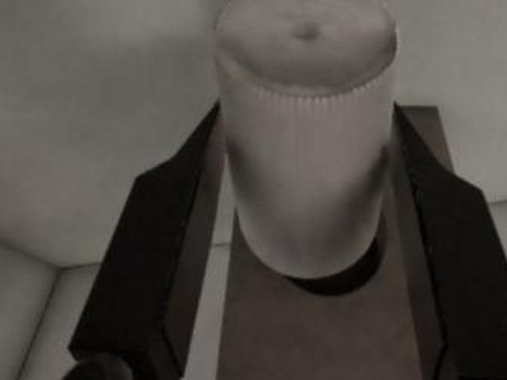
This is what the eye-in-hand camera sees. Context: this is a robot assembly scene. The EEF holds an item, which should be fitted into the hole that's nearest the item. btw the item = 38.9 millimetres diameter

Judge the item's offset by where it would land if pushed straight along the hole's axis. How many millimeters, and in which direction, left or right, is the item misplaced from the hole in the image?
5.6 mm, left
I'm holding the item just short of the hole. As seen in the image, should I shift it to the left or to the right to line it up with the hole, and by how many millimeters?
To the right, 5.6 mm
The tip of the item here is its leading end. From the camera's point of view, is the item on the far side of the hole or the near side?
The near side
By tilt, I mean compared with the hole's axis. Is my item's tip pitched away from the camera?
No.
